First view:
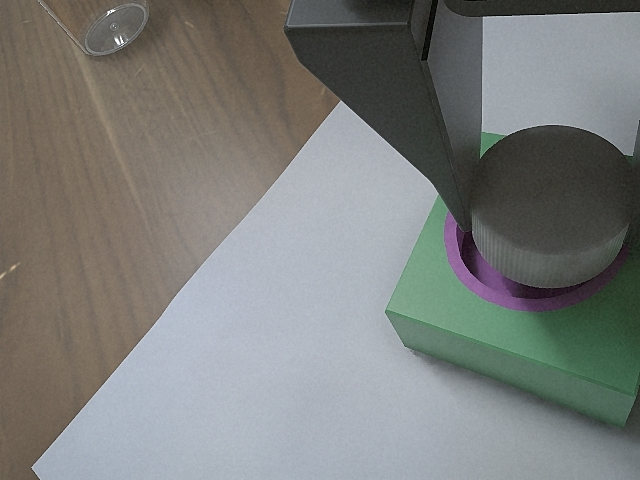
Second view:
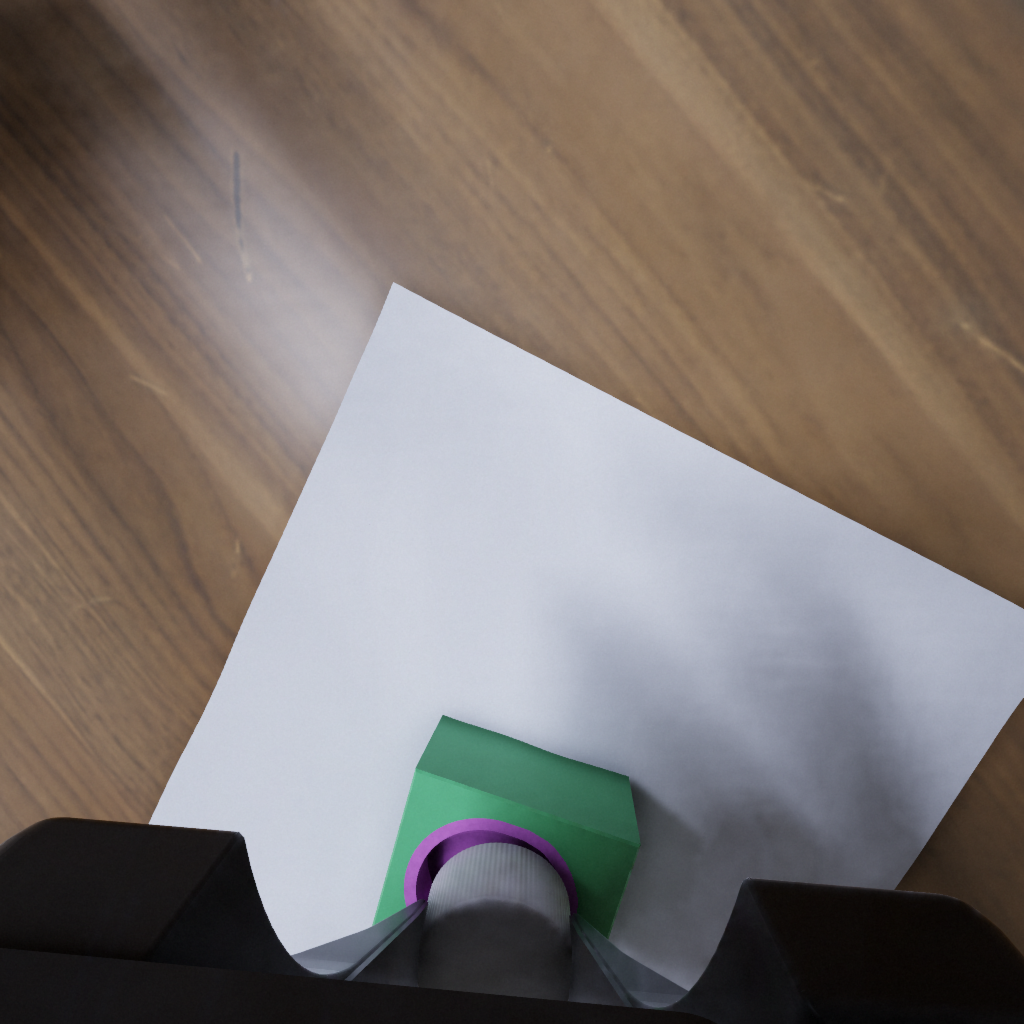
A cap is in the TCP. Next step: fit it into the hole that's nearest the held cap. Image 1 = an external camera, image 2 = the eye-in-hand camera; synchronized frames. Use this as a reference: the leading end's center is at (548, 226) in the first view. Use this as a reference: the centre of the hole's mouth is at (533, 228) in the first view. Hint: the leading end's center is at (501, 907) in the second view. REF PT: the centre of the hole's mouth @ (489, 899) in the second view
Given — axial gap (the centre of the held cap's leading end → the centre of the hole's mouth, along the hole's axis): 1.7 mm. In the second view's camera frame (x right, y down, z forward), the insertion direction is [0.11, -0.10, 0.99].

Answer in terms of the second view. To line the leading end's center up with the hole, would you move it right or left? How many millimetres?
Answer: Left, 4 mm
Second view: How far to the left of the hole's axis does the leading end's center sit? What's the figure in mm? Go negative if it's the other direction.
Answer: -4
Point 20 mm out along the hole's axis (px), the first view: (531, 185)
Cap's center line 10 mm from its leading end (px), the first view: (551, 206)
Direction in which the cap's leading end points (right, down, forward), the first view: [0.25, 0.49, 0.84]
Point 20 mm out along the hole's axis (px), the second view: (475, 972)
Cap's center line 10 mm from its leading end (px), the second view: (499, 942)
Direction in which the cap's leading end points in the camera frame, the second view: [0.03, -0.11, 0.99]
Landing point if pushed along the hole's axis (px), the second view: (502, 902)
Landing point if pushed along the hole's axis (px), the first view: (548, 230)
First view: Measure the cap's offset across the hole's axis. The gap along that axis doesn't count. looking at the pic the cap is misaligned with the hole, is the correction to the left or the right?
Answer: to the left
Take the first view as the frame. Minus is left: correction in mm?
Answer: -4 mm
